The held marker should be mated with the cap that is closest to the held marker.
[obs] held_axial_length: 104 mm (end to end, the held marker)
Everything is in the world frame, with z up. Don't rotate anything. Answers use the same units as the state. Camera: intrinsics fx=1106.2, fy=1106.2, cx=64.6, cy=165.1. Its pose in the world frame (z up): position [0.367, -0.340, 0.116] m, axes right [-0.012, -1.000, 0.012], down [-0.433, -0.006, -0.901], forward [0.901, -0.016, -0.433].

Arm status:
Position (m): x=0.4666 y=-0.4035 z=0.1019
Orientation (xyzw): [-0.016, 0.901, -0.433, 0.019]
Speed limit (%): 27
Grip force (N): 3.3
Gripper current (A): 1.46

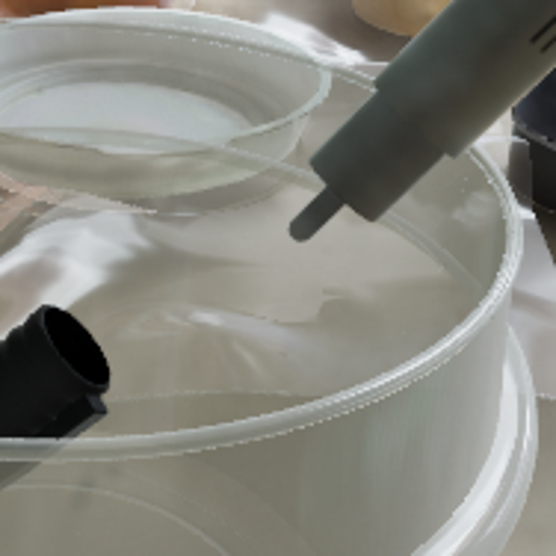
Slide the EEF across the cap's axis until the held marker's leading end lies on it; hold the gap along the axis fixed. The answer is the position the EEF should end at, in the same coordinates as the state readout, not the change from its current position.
x=0.4742 y=-0.4022 z=0.1032
